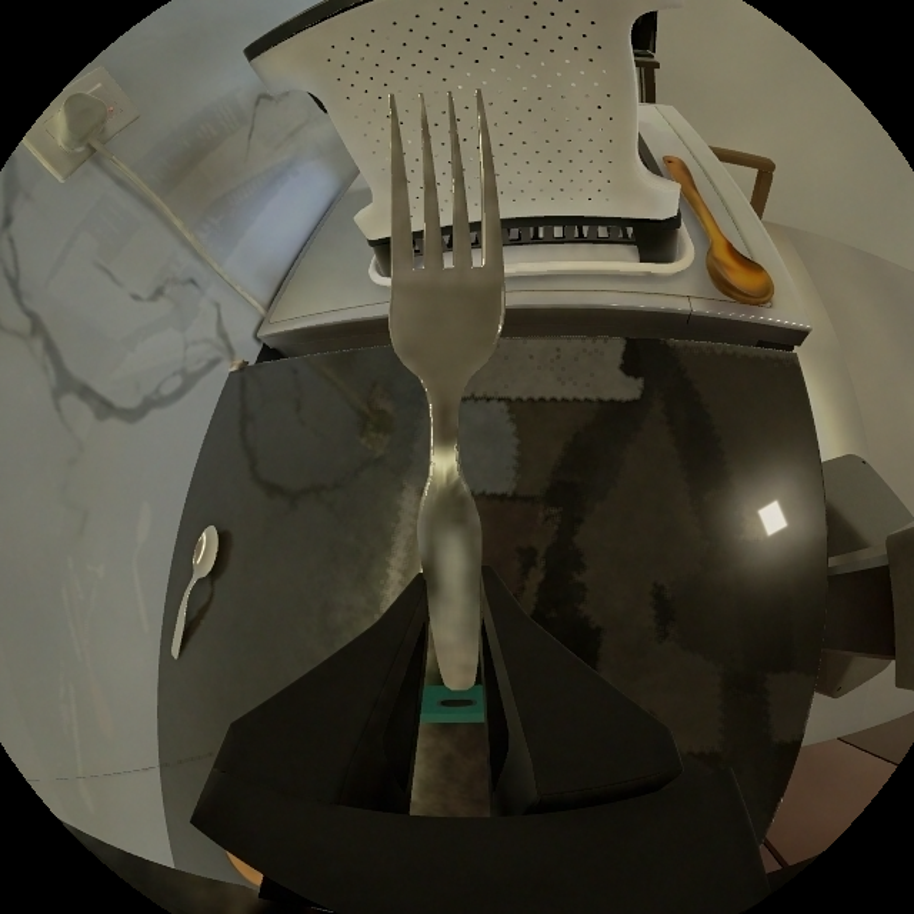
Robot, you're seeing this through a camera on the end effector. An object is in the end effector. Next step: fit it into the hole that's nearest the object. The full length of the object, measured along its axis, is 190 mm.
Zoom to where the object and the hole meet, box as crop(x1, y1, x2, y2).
crop(380, 610, 530, 760)
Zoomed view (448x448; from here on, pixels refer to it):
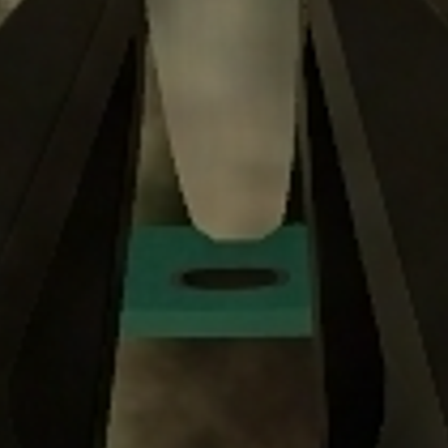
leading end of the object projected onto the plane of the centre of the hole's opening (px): (260, 277)
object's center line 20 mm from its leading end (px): (233, 161)

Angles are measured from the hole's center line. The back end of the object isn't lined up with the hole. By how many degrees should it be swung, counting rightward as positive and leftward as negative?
-3.7°

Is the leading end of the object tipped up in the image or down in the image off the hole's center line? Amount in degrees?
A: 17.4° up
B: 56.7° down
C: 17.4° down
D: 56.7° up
C

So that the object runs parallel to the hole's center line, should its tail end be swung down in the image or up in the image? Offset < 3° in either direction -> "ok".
down
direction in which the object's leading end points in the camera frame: [0.04, 0.91, 0.42]
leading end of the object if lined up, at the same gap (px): (202, 240)
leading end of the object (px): (239, 238)
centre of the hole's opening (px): (229, 278)

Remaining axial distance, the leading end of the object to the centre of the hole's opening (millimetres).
Unclear when looking along the axis: roughly 21 to 41 mm. A look from the side would settle it.
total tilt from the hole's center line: 17.8°
